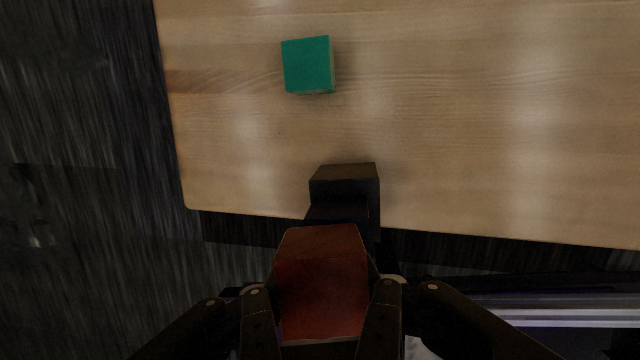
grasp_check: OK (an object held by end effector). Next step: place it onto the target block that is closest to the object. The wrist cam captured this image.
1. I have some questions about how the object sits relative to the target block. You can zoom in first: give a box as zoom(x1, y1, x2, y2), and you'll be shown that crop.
zoom(230, 180, 410, 360)
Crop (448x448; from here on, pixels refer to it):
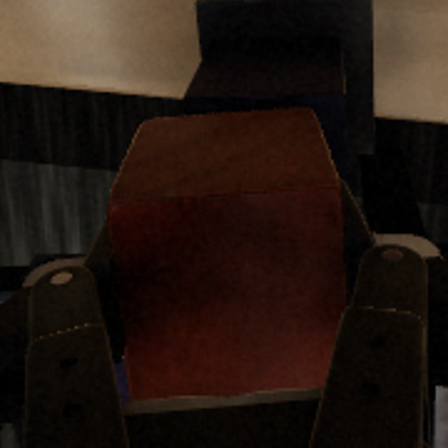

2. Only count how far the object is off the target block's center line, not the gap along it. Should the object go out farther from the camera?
No

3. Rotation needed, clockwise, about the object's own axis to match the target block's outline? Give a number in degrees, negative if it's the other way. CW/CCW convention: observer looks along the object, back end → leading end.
0.8

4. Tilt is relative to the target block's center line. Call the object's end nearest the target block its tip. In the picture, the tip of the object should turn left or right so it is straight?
right

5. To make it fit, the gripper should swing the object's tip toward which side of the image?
Right

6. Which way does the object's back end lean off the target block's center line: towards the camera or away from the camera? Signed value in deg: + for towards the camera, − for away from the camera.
9.2

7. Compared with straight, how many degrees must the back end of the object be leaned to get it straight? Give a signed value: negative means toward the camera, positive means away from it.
+9.2°

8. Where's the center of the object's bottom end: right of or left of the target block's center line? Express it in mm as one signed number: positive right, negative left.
-8.2

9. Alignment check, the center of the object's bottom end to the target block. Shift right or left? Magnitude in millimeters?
Right, 8.2 mm

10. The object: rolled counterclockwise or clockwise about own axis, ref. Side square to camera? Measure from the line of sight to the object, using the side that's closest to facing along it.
Counterclockwise

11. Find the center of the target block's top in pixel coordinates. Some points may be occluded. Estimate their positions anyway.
(267, 169)

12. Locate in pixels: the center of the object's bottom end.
(234, 192)

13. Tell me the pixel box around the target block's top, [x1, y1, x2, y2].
[181, 95, 350, 239]

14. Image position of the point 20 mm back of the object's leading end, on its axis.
(234, 228)

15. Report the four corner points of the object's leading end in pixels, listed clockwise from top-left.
(142, 117), (312, 104), (323, 265), (159, 276)

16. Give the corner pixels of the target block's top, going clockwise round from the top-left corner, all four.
(181, 96), (346, 95), (350, 239), (196, 233)

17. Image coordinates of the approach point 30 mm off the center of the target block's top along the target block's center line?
(256, 233)

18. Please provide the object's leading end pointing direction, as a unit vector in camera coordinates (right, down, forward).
[0.02, -0.15, 0.99]

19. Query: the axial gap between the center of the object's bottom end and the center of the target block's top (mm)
9.1 mm

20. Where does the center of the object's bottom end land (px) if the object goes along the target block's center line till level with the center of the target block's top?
(238, 175)

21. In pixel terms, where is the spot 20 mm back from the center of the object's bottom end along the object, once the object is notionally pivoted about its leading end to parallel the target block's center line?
(223, 237)

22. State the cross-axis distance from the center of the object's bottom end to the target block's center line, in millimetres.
9.4 mm
